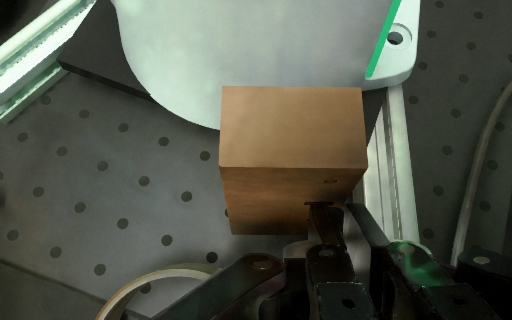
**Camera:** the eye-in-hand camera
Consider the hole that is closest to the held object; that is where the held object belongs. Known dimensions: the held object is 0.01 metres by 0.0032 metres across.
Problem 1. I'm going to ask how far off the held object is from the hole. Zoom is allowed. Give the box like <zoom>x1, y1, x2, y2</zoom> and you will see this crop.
<zoom>280, 170, 390, 280</zoom>
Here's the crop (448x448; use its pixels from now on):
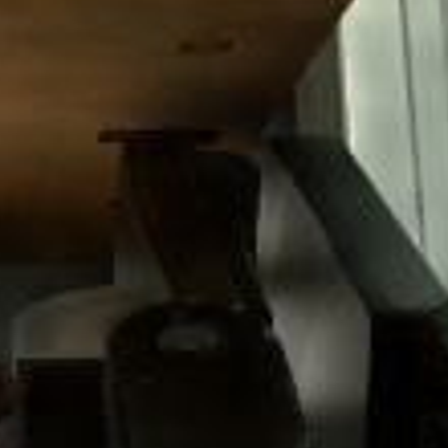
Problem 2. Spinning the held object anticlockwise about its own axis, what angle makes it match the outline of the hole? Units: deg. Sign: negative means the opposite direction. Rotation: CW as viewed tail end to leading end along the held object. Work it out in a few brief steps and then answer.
Across its leading end, its midline runs from (175, 151) to (253, 155)
Matched to the hole, that would run from (174, 152) to (254, 153)
So it's rolled about 7° clockwise
Answer: +7
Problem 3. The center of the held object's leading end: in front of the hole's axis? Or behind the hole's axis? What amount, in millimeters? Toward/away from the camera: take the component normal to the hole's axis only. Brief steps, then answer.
Leading end at (214, 153), hole at (159, 136)
Gap along the axis ≈ 2.0 mm
Pushed straight in, it lands at (213, 133)
Its miss has a component of 0.9 px toward the viewer
Scale that way ≈ 2.89 px/mm
Offset = 0.9 / 2.89 = 0.3 mm
Answer: 0.3 mm in front
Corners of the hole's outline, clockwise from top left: (102, 128), (225, 129), (215, 144), (96, 143)
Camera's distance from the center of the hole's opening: 17.9 cm
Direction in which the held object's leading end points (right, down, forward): [0.01, -0.93, 0.36]
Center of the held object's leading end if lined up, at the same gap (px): (160, 156)
